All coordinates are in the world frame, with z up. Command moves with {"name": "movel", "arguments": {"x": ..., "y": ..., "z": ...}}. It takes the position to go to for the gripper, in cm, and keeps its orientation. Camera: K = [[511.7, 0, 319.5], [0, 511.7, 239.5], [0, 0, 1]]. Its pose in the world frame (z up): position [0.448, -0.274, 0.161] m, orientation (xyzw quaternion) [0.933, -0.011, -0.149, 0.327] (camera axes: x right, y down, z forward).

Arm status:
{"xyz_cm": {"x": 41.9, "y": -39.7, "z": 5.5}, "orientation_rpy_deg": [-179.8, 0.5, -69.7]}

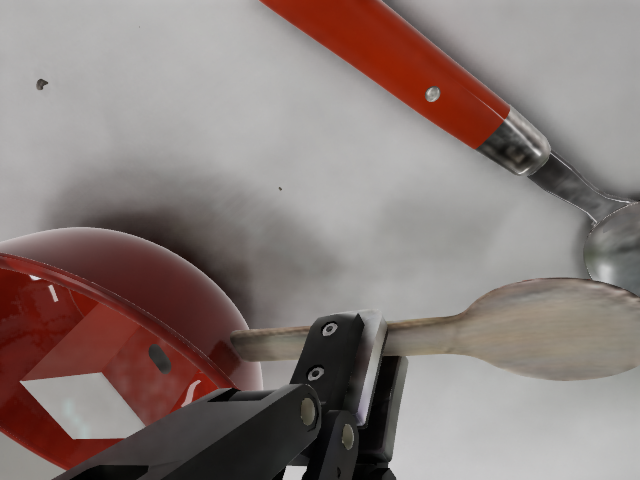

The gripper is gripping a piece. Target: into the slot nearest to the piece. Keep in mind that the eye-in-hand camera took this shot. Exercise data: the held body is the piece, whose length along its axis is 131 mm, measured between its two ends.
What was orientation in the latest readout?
[-179.8, 0.5, -69.7]
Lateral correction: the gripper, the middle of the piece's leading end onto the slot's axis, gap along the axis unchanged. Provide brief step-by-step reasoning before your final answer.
Now at {"x": 41.9, "y": -39.7, "z": 5.5}
Move by {"x": 0.1, "y": -0.3, "z": -0.2}
x: 41.9 + 0.1 = 42.0
y: -39.7 - 0.3 = -40.0
z: 5.5 - 0.2 = 5.3
=> {"name": "movel", "arguments": {"x": 42.0, "y": -40.0, "z": 5.3}}
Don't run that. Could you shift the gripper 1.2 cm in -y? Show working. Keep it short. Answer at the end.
Now at {"x": 41.9, "y": -39.7, "z": 5.5}
Move by {"x": 0.0, "y": -1.2, "z": 0.0}
x: 41.9 + 0.0 = 41.9
y: -39.7 - 1.2 = -40.9
z: 5.5 + 0.0 = 5.5
=> {"name": "movel", "arguments": {"x": 41.9, "y": -40.9, "z": 5.5}}
